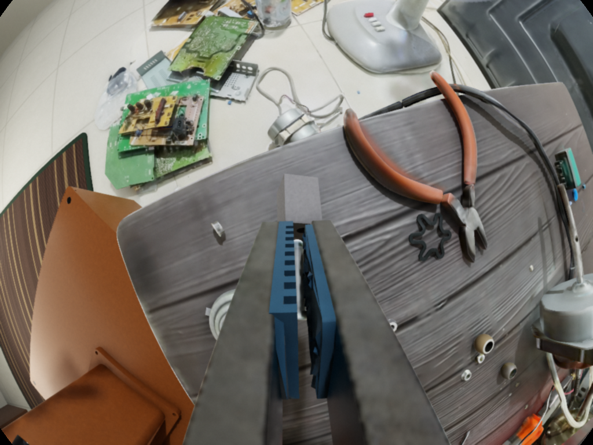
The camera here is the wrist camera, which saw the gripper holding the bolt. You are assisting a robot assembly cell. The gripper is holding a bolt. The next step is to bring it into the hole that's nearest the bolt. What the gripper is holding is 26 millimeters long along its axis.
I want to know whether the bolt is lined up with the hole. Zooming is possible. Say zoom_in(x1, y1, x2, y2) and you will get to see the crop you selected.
zoom_in(230, 200, 370, 340)
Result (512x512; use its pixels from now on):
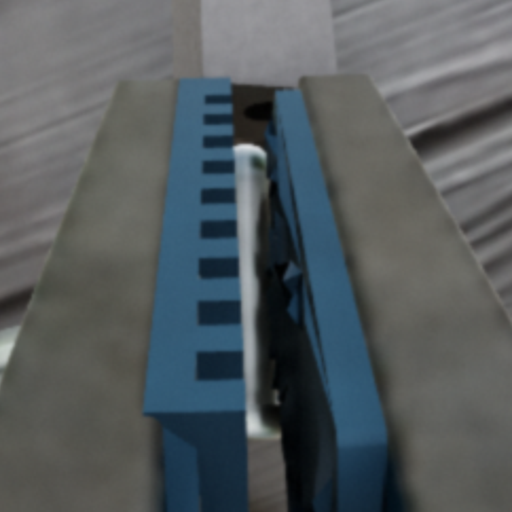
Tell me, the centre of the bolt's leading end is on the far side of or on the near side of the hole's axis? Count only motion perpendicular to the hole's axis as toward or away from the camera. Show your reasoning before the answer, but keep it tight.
Leading end at (244, 150), hole at (268, 111)
Gap along the axis ≈ 5.7 mm
Pushed straight in, it lands at (241, 93)
Its miss has a component of 19.4 px to the near side
Scale that way ≈ 4.09 px/mm
Offset = 19.4 / 4.09 = 4.7 mm
Answer: near side
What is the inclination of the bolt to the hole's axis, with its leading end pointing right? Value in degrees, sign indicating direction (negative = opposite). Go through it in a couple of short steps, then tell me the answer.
Leading end at (244, 150)
20 mm back along its center line: (250, 369)
If it were straight, that would be at (254, 369)
The difference has a component of 4.2 px left
At about 11.77 px/mm, that's 4.2 / 11.77 = 0.4 mm
Its back end leans asin(0.4 / 20) = 1° that way, so its leading end points right
Answer: 1
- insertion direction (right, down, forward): [-0.05, -0.91, 0.41]
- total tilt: 1°
